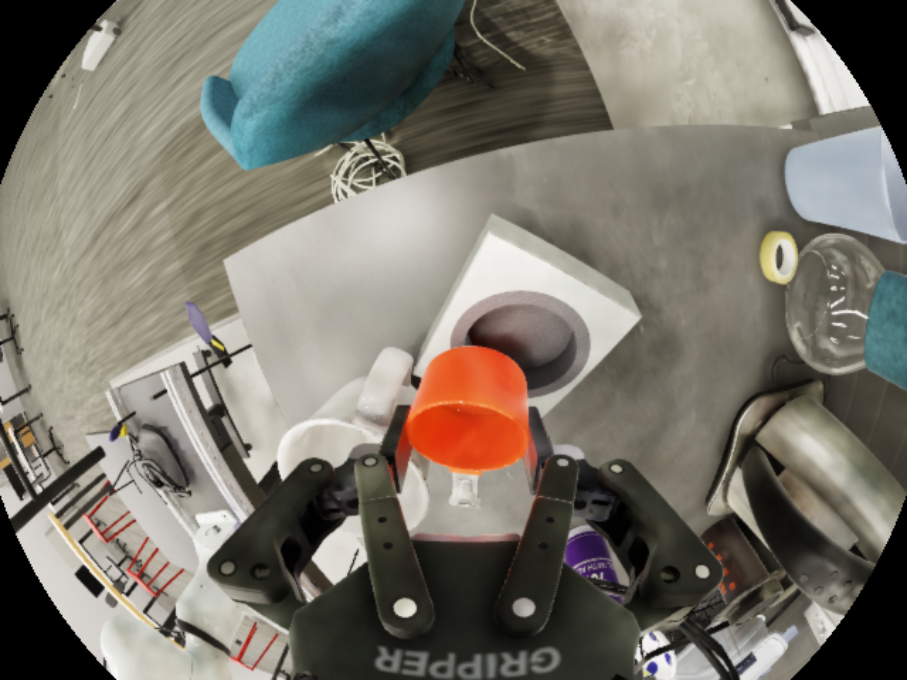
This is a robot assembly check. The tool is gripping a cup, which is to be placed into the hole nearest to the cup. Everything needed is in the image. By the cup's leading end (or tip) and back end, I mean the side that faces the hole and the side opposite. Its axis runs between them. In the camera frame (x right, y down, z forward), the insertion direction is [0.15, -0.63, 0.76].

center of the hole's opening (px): [520, 352]
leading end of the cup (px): [475, 382]
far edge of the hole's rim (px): [515, 390]
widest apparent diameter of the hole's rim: 113 px
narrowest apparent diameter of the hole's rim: 86 px
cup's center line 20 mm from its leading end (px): [470, 414]
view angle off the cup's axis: 46.7°
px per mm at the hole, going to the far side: 1.5
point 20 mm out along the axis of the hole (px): [520, 381]
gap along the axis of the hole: 11 mm
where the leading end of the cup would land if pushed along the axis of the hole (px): [477, 367]
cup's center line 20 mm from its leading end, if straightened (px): [470, 414]
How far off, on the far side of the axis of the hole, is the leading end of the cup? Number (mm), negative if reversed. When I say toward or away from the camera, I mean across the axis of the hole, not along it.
12
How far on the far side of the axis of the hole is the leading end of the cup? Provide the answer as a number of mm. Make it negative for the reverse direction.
12
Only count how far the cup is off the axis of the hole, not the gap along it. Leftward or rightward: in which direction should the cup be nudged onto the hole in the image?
Rightward
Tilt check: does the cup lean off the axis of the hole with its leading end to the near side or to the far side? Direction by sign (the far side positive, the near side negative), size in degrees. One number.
0.2
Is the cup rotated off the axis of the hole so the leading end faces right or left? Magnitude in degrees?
0.1° right
